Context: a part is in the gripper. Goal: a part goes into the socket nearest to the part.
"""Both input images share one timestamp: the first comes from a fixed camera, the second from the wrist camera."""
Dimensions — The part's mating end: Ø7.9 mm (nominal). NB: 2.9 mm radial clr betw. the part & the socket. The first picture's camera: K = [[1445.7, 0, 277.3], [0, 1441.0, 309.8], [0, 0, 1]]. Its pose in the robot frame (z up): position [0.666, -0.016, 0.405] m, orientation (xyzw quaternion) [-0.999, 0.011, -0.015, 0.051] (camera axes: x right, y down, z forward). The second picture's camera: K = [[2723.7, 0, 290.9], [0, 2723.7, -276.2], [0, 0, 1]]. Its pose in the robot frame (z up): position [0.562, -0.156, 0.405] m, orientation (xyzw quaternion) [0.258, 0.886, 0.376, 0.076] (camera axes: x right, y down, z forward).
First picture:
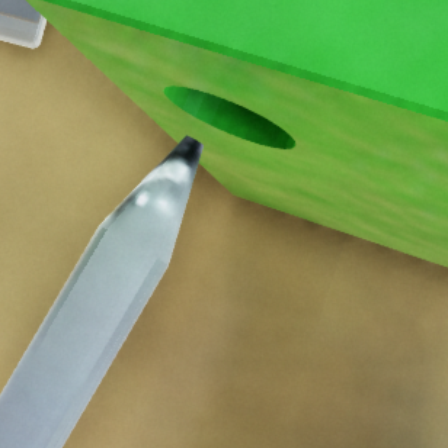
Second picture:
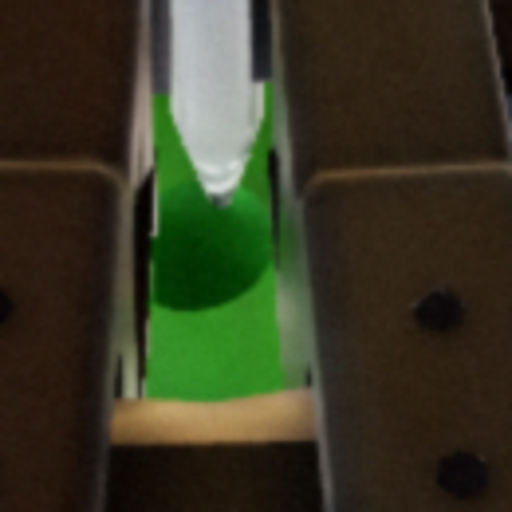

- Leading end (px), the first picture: [194, 140]
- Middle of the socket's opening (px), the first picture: [229, 118]
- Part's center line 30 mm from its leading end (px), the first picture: [42, 406]
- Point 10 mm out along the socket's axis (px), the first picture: [189, 212]
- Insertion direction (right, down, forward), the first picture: [0.38, -0.92, 0.10]
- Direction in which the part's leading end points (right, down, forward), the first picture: [0.49, -0.87, 0.03]
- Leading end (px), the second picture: [220, 198]
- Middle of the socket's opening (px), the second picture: [198, 244]
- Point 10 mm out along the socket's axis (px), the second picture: [180, 179]
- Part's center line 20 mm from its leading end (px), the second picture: [214, 45]
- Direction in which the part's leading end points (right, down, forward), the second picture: [0.01, 0.75, 0.66]
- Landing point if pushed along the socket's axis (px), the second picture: [225, 216]
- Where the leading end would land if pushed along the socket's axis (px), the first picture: [205, 114]

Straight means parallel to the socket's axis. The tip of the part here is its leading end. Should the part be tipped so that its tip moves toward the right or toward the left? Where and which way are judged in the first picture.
Its tip should move toward the left.

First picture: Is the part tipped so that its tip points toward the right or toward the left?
Its tip points toward the right.

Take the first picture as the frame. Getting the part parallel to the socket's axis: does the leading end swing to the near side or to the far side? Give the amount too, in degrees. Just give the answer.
Far side, 5°

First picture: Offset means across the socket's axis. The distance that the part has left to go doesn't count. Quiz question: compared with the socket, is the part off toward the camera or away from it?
Away from it

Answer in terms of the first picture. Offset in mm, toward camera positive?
-2.8 mm

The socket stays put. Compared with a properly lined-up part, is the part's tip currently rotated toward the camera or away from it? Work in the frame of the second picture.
The tip is rotated 3° toward the camera.

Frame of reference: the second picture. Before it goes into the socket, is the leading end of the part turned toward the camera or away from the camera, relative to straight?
toward
